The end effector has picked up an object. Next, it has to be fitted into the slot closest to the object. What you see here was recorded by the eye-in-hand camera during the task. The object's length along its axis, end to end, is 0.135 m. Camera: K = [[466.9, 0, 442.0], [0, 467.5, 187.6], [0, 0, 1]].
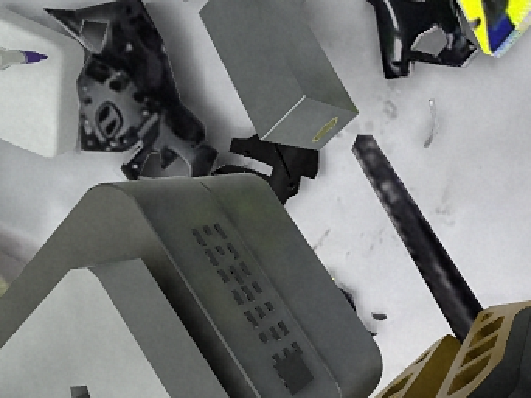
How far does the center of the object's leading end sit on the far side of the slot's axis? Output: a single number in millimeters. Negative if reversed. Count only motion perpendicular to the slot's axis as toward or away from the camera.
1
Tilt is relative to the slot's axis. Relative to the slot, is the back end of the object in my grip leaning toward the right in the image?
Yes
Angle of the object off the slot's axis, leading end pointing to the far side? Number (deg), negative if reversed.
-1
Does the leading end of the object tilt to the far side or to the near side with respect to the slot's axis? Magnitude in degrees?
1° to the near side
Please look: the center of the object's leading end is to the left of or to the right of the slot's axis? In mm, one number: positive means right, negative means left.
10
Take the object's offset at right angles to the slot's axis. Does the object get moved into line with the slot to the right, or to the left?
left
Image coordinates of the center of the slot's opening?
(325, 129)
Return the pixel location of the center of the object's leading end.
(356, 135)
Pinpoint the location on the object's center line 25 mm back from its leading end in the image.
(388, 187)
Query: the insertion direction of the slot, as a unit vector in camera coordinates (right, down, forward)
[-0.50, -0.82, 0.29]
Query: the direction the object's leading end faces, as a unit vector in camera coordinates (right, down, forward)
[-0.52, -0.81, 0.28]
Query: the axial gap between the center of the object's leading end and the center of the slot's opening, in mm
8
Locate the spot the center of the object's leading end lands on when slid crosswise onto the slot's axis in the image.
(333, 145)
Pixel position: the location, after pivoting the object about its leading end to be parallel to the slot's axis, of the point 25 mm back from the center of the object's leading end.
(386, 187)
